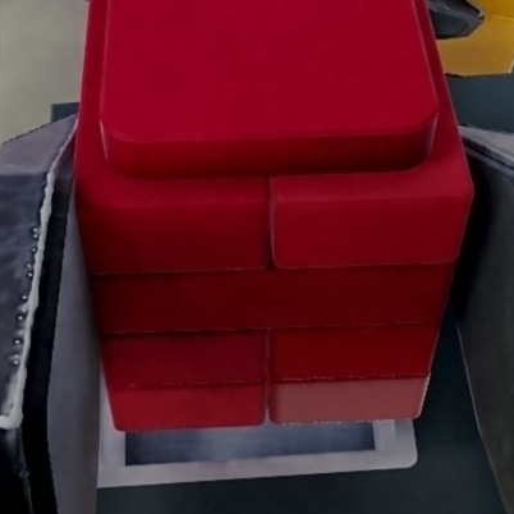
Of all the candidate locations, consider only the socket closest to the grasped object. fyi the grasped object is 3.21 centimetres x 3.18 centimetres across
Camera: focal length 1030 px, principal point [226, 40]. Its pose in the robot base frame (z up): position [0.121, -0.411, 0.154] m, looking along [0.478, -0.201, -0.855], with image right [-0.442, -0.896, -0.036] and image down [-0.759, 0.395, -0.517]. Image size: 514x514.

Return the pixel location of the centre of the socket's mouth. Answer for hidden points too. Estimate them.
[239, 312]
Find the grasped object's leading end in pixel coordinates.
[258, 294]
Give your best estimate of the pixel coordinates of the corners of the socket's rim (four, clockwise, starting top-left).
[102, 193], [361, 176], [397, 448], [100, 468]
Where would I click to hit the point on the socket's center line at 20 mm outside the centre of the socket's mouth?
[235, 255]
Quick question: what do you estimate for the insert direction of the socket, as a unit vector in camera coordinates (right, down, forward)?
[0.04, 0.52, 0.86]
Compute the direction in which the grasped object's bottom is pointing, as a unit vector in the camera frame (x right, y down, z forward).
[0.01, 0.72, 0.69]
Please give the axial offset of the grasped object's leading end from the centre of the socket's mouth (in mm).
6.7 mm
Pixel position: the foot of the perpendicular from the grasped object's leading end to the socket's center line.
[238, 295]
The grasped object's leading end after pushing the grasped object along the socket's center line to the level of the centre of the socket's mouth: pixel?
[259, 311]
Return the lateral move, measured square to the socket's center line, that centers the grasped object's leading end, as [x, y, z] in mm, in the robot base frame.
[1.0, 2.1, 0.0]
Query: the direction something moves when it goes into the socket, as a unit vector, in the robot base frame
[0.00, 0.00, -1.00]
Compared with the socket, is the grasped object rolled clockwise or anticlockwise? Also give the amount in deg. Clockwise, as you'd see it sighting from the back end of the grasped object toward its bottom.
clockwise, 1°
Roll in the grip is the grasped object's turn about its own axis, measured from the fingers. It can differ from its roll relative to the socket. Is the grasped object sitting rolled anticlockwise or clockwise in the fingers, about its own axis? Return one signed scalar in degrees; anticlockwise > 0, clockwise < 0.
0
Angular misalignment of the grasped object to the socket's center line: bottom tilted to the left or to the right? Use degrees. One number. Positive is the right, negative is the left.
-2
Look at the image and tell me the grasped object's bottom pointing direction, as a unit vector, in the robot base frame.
[-0.22, 0.13, -0.97]
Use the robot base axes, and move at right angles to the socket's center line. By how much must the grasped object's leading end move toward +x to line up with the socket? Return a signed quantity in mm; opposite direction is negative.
1.0
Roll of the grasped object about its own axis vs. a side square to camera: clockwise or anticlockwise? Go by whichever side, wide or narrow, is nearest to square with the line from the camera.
anticlockwise
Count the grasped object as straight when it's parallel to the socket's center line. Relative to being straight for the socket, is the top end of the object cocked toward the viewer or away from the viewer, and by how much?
Away from the viewer, 15°
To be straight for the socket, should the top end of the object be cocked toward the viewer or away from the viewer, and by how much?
Toward the viewer, 15°
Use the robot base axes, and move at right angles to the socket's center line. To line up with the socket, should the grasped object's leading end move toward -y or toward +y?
+y
